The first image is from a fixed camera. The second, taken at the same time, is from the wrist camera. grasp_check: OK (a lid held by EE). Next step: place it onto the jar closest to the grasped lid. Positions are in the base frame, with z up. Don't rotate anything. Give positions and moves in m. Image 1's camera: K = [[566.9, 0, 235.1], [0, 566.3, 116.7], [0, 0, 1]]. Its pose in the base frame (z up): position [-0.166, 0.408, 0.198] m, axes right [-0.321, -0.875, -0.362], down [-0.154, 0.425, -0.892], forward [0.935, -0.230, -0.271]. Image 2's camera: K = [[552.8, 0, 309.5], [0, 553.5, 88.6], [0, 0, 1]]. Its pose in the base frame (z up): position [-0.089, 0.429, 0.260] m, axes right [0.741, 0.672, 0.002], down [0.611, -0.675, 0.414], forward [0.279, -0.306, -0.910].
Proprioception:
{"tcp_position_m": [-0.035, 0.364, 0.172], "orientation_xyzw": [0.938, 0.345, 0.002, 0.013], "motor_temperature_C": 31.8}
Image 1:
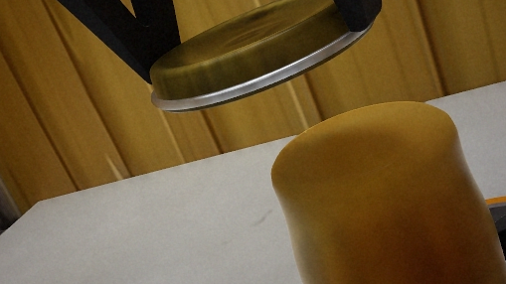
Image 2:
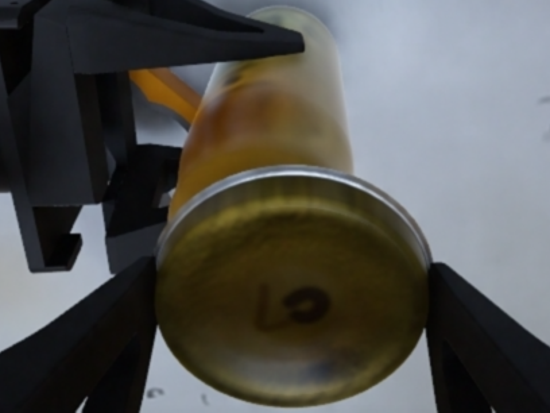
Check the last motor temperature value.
31.8 C
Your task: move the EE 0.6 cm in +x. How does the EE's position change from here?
[0.006, 0.000, 0.000]
